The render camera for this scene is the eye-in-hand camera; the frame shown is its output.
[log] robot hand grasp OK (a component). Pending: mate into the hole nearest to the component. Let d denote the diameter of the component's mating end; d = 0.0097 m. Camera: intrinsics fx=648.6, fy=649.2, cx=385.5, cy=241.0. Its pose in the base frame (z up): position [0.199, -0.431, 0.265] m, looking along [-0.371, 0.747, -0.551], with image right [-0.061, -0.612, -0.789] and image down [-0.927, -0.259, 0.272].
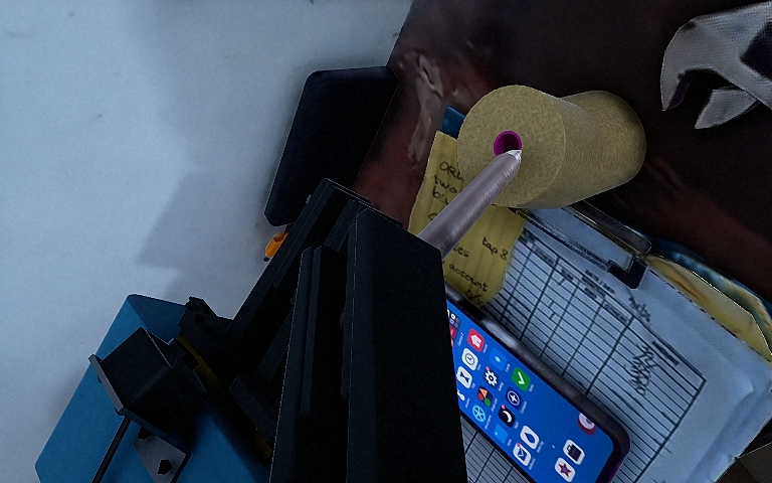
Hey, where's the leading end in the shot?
[520, 150]
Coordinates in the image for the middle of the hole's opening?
[507, 146]
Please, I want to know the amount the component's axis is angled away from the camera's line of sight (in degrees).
21
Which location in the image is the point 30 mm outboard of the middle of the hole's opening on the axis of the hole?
[468, 138]
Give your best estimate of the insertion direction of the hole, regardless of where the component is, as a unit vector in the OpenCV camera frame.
[0.62, -0.01, 0.78]
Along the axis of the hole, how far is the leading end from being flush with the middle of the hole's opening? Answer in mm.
3.4 mm
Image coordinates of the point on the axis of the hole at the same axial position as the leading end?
[503, 145]
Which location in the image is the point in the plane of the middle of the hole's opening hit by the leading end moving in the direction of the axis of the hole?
[524, 151]
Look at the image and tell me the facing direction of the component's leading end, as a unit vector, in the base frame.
[0.02, 0.46, -0.89]
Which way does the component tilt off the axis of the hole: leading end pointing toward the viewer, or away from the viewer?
away
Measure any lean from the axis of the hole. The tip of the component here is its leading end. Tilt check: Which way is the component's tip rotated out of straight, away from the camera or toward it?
The tip is rotated 17° away from the camera.
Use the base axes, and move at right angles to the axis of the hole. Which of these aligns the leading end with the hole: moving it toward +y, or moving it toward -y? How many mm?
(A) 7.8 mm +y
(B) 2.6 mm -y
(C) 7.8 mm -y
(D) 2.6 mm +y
A
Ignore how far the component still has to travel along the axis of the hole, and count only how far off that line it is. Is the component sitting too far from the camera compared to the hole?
No
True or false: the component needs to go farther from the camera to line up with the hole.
True
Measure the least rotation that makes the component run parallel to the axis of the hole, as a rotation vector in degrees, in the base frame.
[-14, 18, 9]
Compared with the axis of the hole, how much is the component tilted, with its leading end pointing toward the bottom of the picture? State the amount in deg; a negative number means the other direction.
-18
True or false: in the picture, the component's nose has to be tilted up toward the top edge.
False
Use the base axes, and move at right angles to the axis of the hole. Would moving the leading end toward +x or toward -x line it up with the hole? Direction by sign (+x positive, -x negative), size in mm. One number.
1.2
